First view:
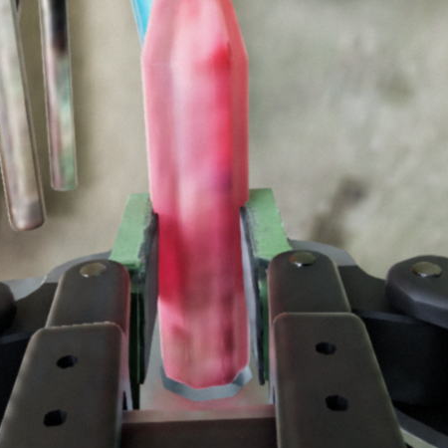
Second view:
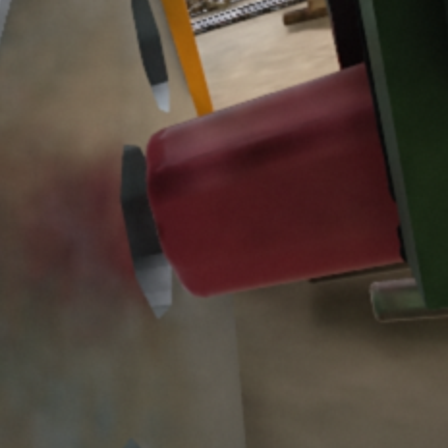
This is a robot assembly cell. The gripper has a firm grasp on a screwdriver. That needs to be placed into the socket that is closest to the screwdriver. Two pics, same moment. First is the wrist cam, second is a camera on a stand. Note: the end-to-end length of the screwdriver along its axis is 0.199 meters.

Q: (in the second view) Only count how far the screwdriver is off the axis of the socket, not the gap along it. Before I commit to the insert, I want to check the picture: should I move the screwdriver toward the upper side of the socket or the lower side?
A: Move it toward the lower side in the picture.
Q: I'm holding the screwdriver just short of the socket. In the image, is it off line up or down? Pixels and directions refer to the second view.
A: up
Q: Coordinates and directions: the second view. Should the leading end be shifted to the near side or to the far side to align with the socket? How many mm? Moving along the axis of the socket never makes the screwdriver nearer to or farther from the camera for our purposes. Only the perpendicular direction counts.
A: 1.0 mm to the far side
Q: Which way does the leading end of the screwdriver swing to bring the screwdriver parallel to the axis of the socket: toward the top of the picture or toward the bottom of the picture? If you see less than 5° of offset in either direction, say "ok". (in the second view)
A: ok
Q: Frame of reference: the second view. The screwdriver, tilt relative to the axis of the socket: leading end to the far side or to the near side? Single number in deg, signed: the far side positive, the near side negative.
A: 1
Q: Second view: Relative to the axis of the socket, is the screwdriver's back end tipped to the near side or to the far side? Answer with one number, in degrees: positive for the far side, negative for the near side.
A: -1
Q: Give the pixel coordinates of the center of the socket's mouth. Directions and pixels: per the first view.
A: x=205, y=371
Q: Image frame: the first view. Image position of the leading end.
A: x=205, y=364
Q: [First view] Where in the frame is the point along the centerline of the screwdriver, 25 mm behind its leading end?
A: x=201, y=282
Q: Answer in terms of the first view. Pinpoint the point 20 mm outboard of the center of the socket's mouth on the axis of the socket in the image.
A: x=203, y=304
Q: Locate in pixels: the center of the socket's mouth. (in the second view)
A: x=148, y=229
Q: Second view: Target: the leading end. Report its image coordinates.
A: x=168, y=216
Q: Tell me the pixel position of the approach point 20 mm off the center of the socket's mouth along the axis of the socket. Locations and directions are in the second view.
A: x=306, y=200
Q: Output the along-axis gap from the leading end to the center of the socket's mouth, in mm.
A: 3.1
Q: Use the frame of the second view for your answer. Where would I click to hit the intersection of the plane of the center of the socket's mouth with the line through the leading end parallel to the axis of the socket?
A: x=145, y=221
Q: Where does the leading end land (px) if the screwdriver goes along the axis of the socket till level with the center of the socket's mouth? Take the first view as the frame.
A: x=205, y=374
